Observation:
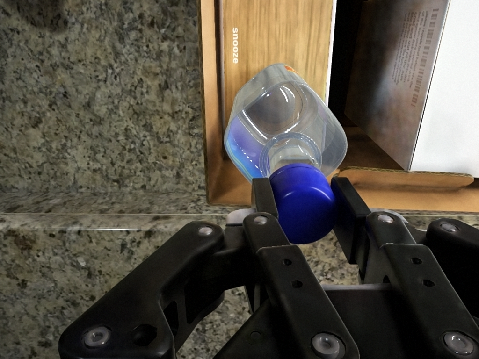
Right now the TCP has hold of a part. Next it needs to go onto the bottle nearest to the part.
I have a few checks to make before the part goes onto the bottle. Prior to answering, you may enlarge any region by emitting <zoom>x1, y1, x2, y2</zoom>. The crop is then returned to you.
<zoom>240, 140, 350, 250</zoom>
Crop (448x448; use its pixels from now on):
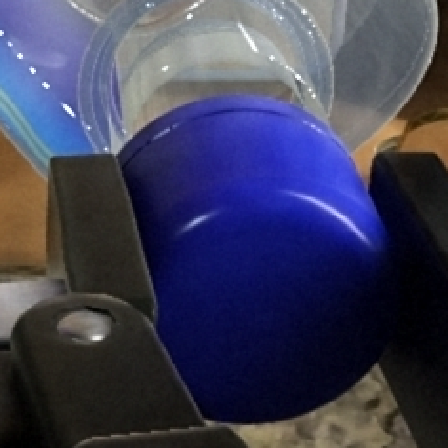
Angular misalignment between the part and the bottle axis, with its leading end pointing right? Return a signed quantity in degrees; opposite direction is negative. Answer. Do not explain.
-2
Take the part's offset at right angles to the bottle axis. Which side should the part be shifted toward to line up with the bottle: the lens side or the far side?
the lens side
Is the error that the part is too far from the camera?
Yes
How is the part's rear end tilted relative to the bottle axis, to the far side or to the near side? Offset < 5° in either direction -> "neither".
Far side
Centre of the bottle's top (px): [221, 151]
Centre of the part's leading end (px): [227, 213]
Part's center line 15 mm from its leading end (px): [250, 283]
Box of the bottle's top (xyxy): [111, 47, 332, 250]
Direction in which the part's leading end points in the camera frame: [-0.03, -0.46, 0.89]
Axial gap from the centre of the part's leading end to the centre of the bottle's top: 4.1 mm
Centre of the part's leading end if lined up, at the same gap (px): [225, 165]
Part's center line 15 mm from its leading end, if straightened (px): [241, 272]
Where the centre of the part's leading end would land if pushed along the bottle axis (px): [223, 199]
